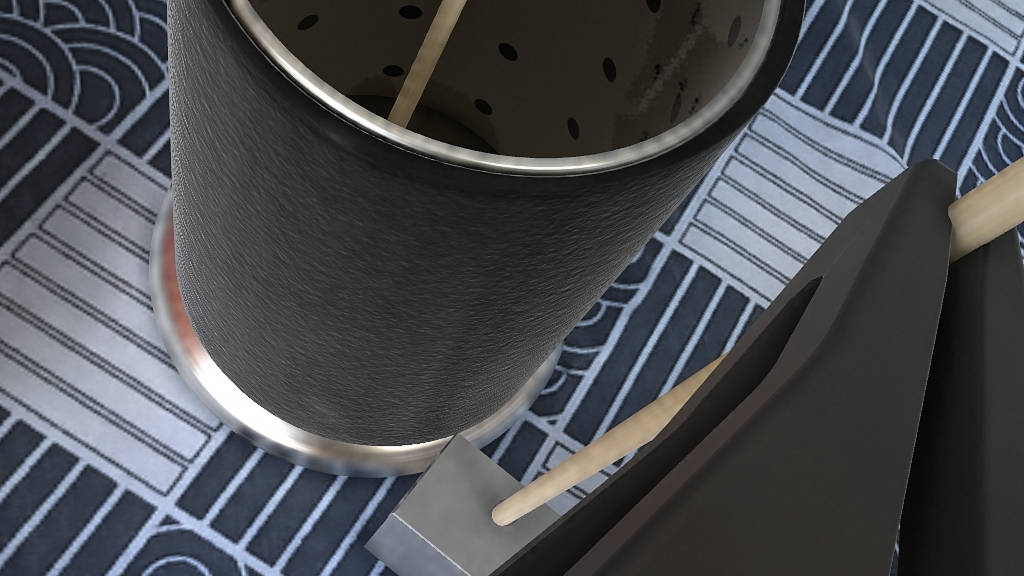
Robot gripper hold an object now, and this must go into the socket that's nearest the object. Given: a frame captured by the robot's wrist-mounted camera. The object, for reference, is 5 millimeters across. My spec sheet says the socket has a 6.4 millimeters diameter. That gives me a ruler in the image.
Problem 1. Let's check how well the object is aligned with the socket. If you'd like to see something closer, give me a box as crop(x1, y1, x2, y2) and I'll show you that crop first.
crop(430, 460, 530, 560)
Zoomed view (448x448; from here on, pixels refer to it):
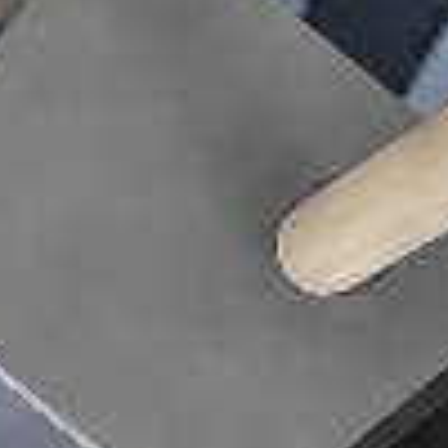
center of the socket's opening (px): (340, 235)
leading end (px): (320, 248)
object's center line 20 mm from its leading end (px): (417, 188)
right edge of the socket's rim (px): (400, 238)
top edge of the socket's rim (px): (340, 174)
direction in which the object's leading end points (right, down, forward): [-0.24, 0.33, 0.91]
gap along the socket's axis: 2 mm
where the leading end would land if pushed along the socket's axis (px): (309, 257)
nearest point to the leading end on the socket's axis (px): (352, 227)
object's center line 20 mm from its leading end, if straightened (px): (419, 174)
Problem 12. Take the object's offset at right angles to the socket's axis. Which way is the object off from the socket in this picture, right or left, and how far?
Left, 2 mm
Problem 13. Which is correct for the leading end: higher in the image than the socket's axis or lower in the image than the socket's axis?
lower
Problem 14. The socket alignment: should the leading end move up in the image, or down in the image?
up
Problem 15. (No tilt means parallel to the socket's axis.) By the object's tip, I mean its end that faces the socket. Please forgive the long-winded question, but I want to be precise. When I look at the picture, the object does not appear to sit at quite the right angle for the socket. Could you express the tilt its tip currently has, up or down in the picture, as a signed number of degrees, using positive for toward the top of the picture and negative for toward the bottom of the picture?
+1.9°
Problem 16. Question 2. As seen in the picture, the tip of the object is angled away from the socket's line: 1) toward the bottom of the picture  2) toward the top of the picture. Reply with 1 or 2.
2
